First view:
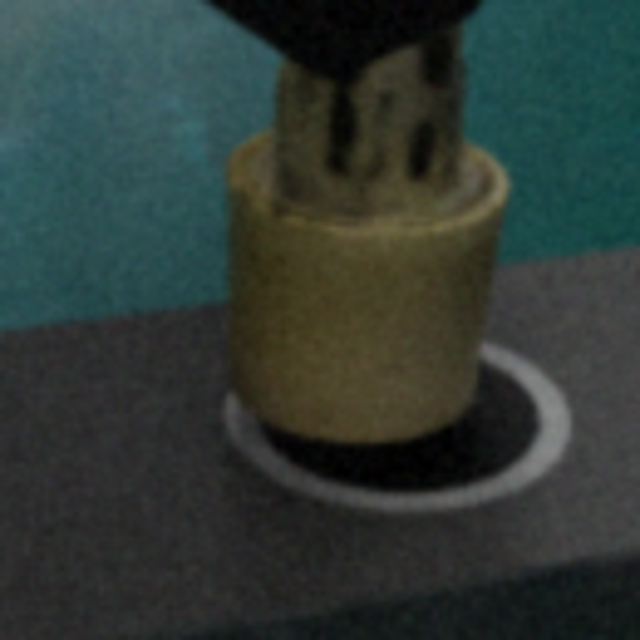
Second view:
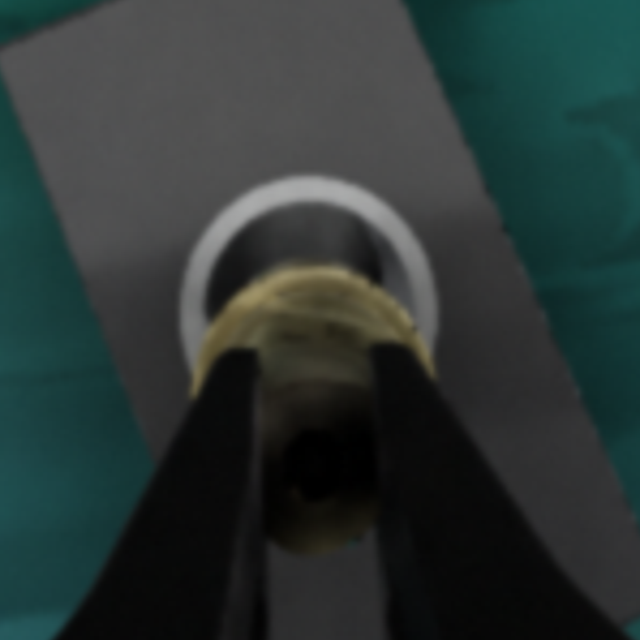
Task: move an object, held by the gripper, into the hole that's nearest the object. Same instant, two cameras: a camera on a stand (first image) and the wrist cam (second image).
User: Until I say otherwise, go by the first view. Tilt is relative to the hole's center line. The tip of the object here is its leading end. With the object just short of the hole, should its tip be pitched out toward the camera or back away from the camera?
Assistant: Back away from the camera

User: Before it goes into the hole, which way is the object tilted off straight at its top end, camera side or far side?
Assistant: Far side

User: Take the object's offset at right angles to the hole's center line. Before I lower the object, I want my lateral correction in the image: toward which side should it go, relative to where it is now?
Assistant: The right.
